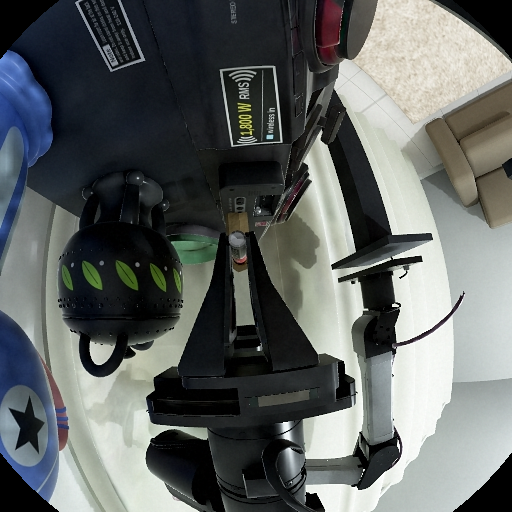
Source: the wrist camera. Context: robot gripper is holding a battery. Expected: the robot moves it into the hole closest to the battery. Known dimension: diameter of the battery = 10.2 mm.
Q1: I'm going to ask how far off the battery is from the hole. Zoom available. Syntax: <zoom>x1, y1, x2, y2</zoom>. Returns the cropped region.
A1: <zoom>190, 220, 290, 320</zoom>
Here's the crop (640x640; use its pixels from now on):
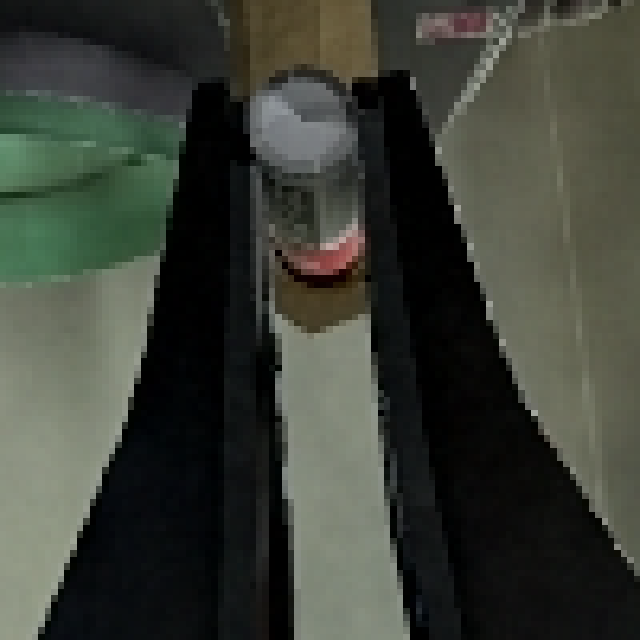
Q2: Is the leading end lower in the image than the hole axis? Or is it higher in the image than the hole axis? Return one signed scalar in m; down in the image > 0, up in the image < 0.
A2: -0.0003
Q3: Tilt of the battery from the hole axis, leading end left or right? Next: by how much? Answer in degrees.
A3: 2.6° right
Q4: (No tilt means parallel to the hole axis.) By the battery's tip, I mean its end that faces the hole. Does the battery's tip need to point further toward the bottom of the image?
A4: No
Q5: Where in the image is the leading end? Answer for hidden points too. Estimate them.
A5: [319, 235]
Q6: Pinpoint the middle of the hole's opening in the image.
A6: [324, 238]
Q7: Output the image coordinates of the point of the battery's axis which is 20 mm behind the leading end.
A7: [313, 191]
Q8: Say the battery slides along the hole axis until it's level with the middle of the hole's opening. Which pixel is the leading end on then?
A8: [319, 235]
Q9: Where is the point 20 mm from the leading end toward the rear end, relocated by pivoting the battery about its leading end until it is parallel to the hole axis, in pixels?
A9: [322, 235]
